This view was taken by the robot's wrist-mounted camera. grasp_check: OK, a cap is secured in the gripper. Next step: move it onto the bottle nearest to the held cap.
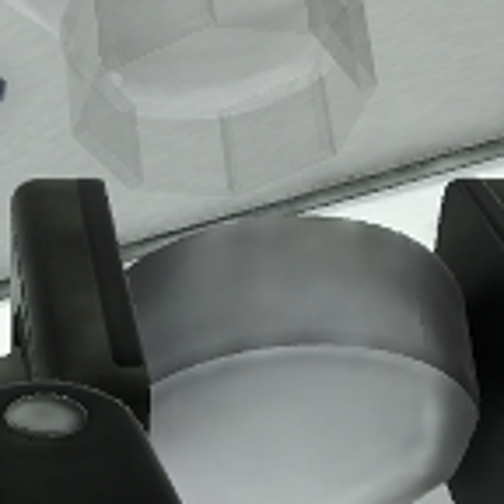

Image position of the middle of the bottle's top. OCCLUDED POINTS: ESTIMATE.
(222, 111)
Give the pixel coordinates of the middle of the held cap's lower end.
(269, 322)
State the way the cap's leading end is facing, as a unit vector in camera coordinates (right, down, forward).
[0.00, -0.87, 0.49]
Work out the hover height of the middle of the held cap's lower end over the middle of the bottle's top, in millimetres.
16.6 mm
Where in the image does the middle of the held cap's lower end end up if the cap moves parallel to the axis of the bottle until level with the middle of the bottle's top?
(247, 151)
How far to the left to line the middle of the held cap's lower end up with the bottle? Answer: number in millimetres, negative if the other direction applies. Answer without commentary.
1.5
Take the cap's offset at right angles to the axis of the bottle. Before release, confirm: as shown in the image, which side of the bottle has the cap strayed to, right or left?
Right
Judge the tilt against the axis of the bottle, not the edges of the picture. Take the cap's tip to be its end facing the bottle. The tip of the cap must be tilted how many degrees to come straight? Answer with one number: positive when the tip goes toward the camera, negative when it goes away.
+2°
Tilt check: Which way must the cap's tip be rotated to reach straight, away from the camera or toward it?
The tip must be rotated 2° toward the camera.
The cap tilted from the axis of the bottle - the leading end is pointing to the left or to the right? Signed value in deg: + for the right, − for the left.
1
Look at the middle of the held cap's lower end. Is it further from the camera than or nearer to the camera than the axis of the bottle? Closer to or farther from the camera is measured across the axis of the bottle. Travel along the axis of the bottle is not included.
further
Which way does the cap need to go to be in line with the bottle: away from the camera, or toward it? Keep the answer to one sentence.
It needs to go toward the camera.
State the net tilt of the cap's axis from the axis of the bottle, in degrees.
2 degrees
